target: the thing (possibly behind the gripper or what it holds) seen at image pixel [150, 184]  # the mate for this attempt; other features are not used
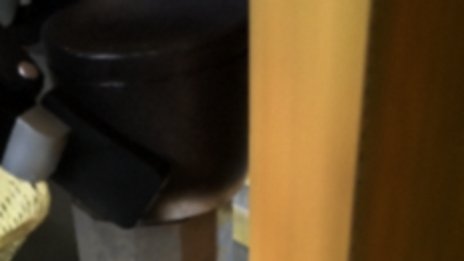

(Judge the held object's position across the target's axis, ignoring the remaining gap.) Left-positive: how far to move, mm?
4.3 mm
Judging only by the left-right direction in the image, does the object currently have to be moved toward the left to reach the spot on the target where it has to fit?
Yes
